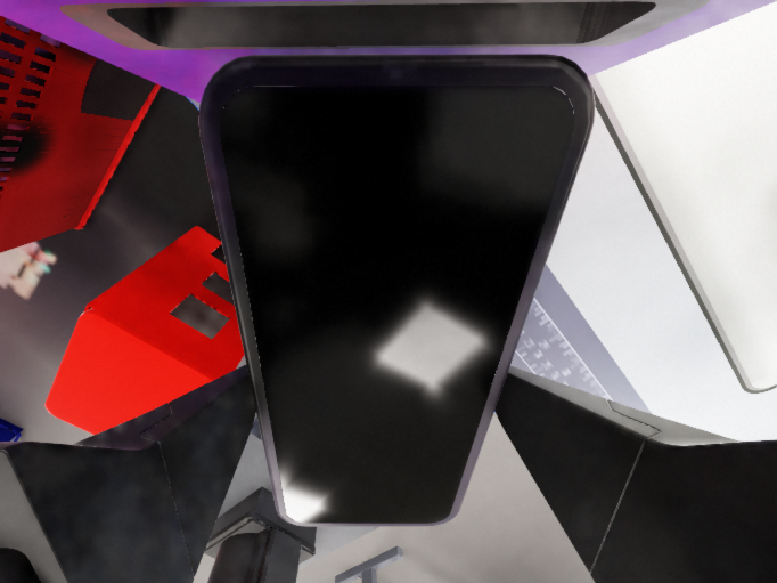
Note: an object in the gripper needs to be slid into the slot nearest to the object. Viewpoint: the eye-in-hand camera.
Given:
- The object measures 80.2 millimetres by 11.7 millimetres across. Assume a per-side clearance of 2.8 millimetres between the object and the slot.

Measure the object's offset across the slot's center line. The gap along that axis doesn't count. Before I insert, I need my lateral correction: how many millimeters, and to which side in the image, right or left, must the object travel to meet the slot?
4.9 mm, left
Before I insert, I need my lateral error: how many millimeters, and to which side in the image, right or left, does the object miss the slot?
4.9 mm, right
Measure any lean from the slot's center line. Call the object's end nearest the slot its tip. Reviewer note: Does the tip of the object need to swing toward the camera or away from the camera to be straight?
The tip needs to swing 4° away from the camera.
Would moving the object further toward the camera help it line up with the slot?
Yes
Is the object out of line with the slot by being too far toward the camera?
No
